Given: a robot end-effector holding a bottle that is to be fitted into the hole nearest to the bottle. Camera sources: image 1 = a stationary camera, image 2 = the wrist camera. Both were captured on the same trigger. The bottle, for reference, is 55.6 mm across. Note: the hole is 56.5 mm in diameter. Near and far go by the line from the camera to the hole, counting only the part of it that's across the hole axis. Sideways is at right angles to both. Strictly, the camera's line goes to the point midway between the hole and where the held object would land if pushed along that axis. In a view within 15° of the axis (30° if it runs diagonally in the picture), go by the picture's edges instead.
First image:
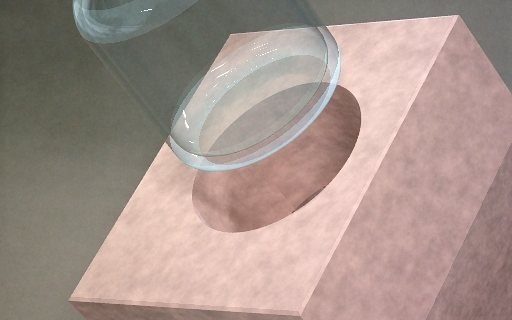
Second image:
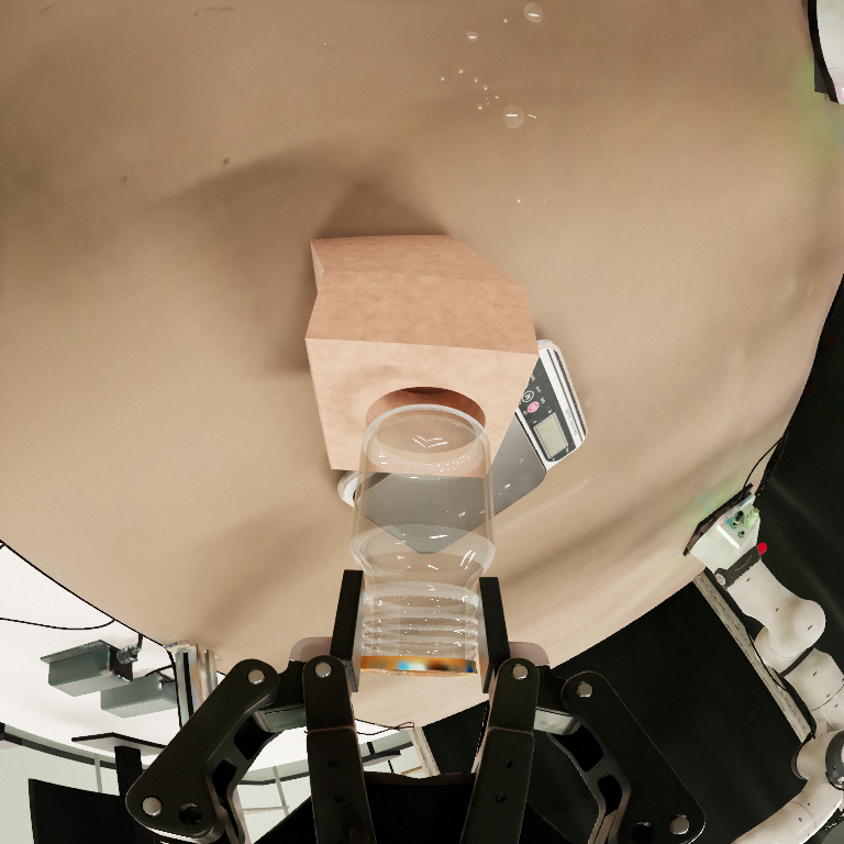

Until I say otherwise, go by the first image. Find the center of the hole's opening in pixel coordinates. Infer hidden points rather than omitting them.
x=275, y=155
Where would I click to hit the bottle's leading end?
x=263, y=108
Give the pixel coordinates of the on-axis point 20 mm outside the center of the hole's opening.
x=237, y=108
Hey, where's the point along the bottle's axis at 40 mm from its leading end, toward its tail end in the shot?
x=188, y=6
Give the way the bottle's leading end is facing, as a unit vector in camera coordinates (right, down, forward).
[0.52, 0.68, 0.51]
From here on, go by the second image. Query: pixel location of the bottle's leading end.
x=426, y=437
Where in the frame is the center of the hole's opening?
x=425, y=423
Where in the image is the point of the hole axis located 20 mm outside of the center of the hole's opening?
x=424, y=461
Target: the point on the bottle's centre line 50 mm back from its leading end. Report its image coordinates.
x=422, y=545
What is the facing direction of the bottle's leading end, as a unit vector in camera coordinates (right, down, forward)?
[0.04, -0.80, 0.59]
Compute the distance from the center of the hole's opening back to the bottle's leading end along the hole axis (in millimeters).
12.0 mm
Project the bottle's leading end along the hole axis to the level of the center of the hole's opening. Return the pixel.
x=426, y=415
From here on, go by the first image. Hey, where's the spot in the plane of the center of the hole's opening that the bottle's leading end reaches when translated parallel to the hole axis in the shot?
x=285, y=136
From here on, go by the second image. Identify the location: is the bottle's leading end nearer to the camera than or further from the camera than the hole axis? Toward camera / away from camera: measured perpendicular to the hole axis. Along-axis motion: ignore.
Nearer
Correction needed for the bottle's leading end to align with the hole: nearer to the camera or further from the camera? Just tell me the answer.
Further
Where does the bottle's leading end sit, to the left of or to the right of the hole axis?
Right
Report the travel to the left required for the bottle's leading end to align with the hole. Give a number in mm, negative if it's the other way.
0.6
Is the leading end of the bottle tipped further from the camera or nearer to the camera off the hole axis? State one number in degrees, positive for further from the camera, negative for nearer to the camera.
3
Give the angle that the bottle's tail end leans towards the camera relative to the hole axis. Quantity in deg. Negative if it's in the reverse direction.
3
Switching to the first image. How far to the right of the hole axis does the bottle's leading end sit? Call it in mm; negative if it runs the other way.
5.8
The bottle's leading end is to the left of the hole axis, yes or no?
No
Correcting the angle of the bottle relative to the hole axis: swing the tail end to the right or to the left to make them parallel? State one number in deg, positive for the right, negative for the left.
-1
